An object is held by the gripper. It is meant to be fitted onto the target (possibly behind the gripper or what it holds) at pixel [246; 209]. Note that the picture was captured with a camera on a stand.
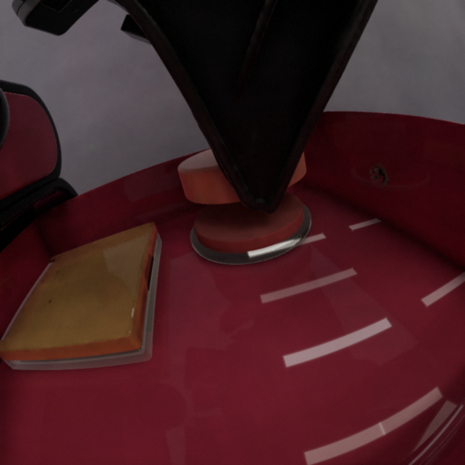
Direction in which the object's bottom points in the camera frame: [0.23, 0.84, 0.49]

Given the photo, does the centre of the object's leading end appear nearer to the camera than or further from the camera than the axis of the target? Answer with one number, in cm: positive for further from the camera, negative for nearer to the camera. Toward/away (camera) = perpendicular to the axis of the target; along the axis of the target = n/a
0.98

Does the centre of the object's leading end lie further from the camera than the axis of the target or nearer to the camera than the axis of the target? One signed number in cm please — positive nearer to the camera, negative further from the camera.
-0.98
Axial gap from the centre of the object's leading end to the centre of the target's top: 1.15 cm
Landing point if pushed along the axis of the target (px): (249, 200)
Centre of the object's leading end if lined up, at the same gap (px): (241, 184)
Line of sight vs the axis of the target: 66°
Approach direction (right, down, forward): [0.22, 0.85, 0.48]
